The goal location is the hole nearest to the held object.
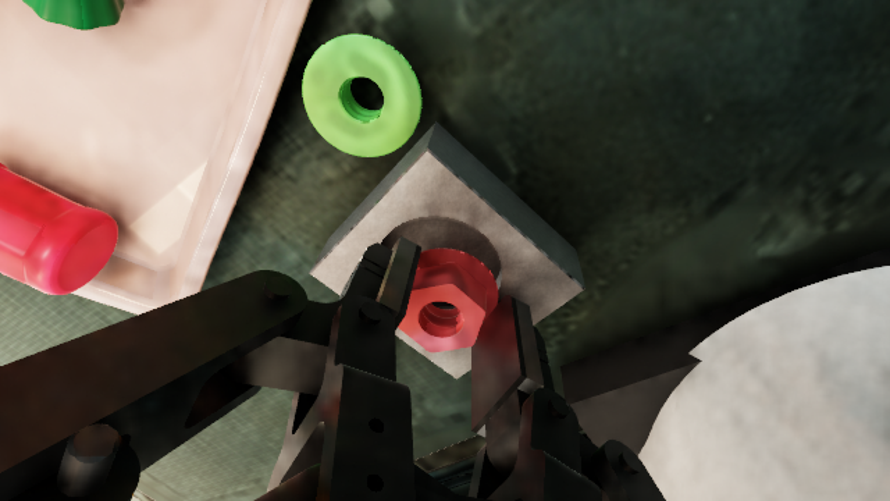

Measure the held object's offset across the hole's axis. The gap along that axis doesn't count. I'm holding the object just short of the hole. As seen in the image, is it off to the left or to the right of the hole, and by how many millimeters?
To the right, 3.3 mm
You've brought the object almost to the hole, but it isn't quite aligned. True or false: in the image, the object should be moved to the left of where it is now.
True
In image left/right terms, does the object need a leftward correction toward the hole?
Yes
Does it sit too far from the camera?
Yes.
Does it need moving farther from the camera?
No.
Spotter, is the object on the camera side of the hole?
No
